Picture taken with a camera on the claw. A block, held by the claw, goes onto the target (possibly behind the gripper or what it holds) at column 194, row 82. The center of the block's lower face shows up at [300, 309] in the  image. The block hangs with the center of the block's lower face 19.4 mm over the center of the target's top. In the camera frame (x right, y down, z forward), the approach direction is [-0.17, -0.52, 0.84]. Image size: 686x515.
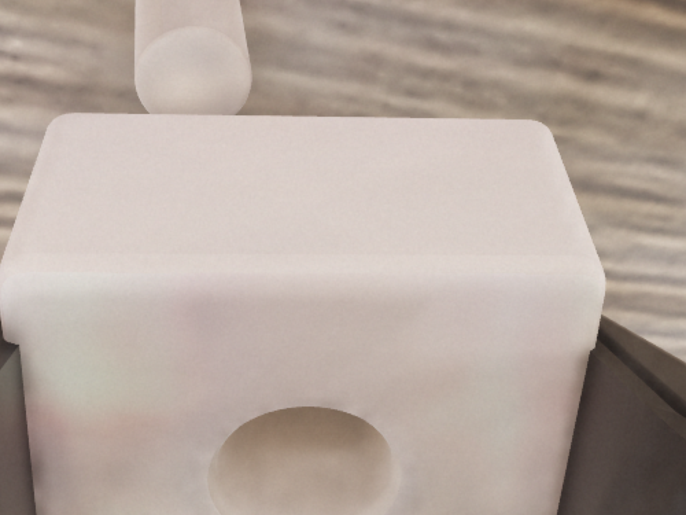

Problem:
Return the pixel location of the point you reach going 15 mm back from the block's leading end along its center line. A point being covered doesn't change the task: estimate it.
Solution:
[302, 477]
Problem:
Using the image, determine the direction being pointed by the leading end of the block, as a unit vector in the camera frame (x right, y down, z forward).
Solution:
[-0.07, -0.52, 0.85]
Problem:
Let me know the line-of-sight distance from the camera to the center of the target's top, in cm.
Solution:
9.2 cm
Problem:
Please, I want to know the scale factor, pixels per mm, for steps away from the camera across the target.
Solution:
12.0
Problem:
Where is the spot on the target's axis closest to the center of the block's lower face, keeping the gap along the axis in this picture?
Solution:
[205, 227]
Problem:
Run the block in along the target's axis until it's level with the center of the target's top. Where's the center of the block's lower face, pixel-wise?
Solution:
[273, 157]
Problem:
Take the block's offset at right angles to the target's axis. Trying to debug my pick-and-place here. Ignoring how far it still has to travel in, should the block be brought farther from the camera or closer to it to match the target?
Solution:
Closer
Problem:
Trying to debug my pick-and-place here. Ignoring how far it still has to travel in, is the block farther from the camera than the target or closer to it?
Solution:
Farther
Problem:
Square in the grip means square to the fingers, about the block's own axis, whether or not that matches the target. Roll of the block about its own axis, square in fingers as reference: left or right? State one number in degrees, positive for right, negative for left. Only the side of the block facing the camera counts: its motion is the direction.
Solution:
-1
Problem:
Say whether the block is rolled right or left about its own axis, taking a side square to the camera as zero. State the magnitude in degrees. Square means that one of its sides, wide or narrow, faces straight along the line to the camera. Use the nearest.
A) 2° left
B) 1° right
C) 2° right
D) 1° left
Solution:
C
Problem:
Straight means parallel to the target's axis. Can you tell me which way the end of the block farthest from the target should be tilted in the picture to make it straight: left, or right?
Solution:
Right
